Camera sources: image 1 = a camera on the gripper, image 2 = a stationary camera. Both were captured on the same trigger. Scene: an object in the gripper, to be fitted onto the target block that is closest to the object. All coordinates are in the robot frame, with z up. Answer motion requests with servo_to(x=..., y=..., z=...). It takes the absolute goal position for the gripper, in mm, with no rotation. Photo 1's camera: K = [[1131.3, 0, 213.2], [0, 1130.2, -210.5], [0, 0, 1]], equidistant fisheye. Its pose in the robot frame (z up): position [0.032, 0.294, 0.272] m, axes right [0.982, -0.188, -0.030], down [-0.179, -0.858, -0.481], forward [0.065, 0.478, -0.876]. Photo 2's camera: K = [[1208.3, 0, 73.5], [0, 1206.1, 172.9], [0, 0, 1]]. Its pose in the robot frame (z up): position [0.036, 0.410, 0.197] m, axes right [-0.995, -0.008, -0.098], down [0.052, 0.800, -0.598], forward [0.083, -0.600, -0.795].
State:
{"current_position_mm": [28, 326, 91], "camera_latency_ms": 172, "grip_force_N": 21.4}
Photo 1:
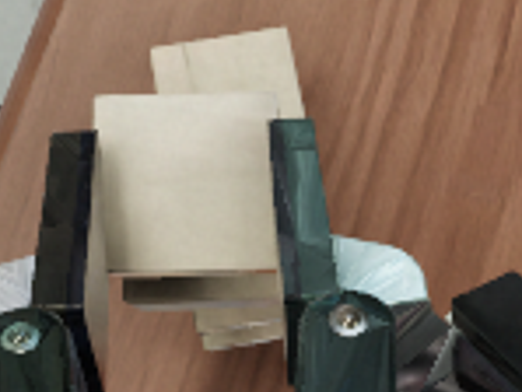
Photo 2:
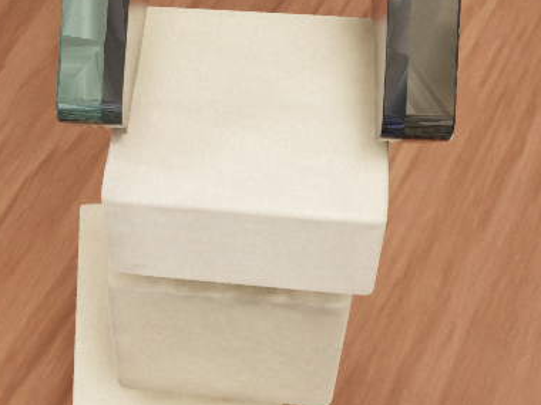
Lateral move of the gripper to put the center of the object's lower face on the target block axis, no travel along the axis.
servo_to(x=29, y=322, z=91)

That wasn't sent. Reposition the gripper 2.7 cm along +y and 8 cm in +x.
servo_to(x=108, y=353, z=91)
